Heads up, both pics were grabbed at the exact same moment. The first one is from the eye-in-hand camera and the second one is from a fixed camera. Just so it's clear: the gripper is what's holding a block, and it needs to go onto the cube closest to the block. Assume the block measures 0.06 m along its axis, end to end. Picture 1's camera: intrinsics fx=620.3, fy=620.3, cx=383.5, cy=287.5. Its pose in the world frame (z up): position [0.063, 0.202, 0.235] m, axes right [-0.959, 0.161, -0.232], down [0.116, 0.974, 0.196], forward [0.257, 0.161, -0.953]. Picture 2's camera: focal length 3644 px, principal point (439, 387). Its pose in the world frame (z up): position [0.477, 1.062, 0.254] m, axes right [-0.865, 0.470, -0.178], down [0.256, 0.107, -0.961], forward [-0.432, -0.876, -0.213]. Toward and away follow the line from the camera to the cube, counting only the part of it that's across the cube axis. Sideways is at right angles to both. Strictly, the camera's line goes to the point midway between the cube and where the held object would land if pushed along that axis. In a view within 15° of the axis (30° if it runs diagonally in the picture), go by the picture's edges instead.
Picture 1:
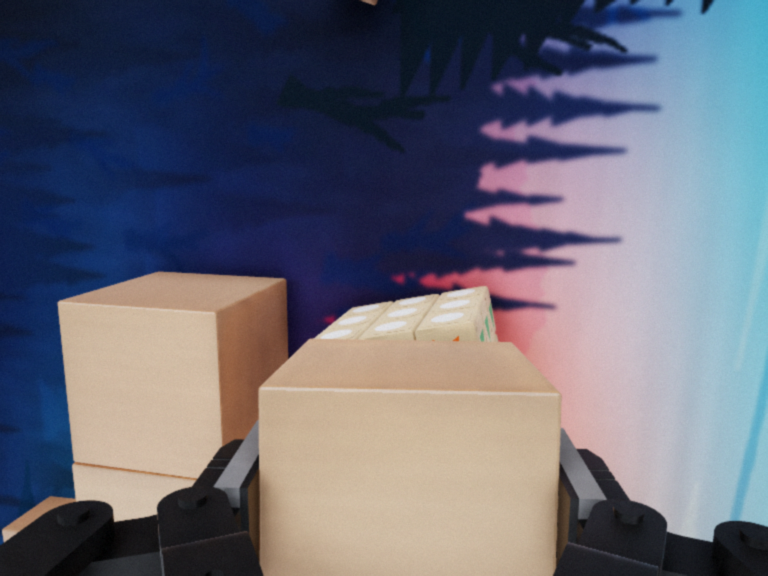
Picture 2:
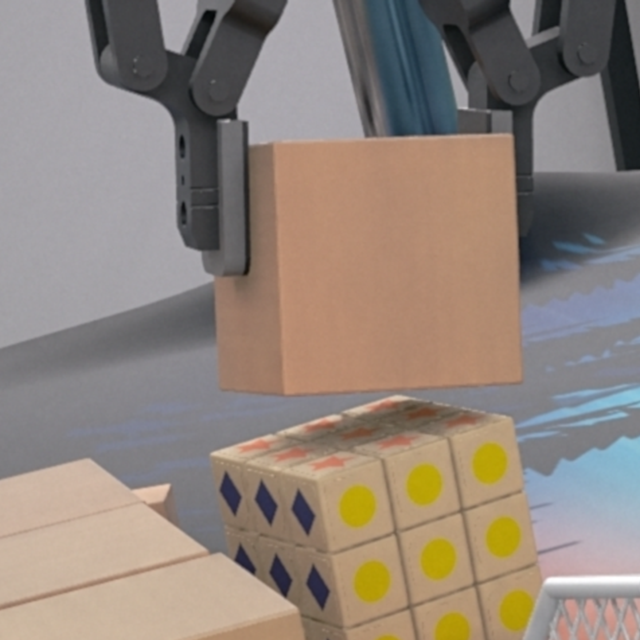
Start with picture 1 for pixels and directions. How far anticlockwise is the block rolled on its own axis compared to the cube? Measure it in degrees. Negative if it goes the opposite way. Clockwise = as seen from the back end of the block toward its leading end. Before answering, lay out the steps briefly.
Across its leading end, its midline runs from (308, 437) to (510, 442)
Matched to the cube, that would run from (310, 458) to (508, 421)
So it's rolled about 12° clockwise
So: -12
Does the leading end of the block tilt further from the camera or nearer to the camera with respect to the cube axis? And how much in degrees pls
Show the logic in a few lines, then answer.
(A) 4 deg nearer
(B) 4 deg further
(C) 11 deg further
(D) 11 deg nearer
Leading end at (408, 440)
50 mm back along its center line: (407, 514)
If it were straight, that would be at (364, 538)
The difference has a component of 37.4 px nearer to the camera
At about 4.0 px/mm, that's 37.4 / 4.0 = 9.4 mm
Its back end leans asin(9.4 / 50) = 11° that way, so its leading end points further from the camera
So: C
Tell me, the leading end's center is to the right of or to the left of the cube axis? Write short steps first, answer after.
Leading end at (408, 440), cube at (402, 420)
Gap along the axis ≈ 10.8 mm
Pushed straight on, it lands at (415, 425)
Its miss has a component of 13.9 px to the right
Scale that way ≈ 3.23 px/mm
Offset = 13.9 / 3.23 = 4.3 mm
So: Right
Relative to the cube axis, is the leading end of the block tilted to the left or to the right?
Left
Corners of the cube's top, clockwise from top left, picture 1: (299, 348), (473, 321), (508, 495), (338, 508)
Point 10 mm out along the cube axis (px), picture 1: (395, 433)
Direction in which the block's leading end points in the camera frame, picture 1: [0.05, -0.08, 1.00]
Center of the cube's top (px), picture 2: (358, 433)
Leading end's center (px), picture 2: (368, 387)
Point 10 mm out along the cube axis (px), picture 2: (351, 394)
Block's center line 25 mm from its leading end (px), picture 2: (363, 284)
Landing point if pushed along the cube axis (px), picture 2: (376, 430)
